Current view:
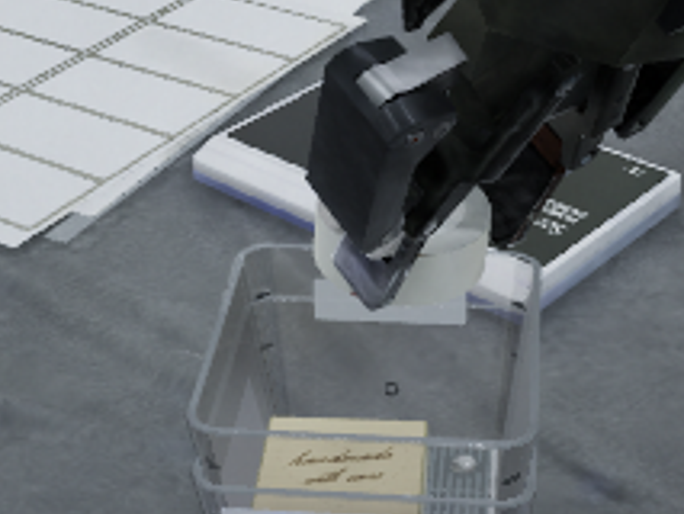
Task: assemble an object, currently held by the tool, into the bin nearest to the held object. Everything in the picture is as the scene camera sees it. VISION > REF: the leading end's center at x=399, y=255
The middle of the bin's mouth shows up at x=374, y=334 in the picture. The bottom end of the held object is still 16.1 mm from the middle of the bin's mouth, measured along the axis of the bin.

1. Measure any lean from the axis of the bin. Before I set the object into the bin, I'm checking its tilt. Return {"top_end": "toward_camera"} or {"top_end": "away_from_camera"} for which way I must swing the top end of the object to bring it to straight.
{"top_end": "away_from_camera"}
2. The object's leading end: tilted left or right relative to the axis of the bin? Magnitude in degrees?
5° left
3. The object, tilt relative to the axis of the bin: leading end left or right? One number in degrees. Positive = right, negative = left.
-5
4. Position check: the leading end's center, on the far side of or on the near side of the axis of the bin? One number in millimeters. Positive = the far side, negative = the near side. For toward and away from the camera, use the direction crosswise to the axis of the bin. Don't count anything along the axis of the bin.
19.2
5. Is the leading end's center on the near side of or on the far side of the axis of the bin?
Far side
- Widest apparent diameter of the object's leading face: 172 px
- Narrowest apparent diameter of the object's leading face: 99 px
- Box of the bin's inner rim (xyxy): [190, 246, 534, 441]
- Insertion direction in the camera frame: [0.03, 0.88, 0.47]
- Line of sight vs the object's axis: 55°
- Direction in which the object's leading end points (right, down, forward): [-0.06, 0.85, 0.52]
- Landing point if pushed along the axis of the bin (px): x=400, y=298
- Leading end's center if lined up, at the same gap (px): x=373, y=290
